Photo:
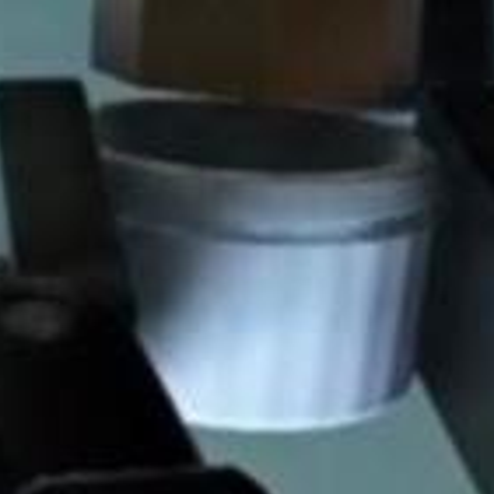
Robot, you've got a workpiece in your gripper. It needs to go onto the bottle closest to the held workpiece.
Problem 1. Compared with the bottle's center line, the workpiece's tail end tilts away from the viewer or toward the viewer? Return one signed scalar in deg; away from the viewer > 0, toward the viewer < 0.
1
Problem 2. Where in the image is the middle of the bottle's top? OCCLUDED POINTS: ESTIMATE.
[251, 75]
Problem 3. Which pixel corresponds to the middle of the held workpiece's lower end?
[244, 134]
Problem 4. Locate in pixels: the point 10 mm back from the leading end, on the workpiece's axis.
[236, 259]
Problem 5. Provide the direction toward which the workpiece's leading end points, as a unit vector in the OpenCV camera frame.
[0.02, -0.98, -0.18]
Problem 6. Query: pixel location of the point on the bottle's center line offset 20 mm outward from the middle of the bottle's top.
[237, 325]
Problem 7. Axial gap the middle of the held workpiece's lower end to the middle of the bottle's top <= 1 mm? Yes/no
No
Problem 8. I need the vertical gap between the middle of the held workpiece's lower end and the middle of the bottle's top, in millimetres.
4
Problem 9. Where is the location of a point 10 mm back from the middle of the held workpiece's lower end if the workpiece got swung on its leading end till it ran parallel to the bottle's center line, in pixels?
[237, 260]
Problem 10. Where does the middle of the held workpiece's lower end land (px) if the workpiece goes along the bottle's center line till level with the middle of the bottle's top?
[247, 77]
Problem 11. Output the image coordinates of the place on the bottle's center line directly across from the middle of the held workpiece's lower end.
[248, 131]
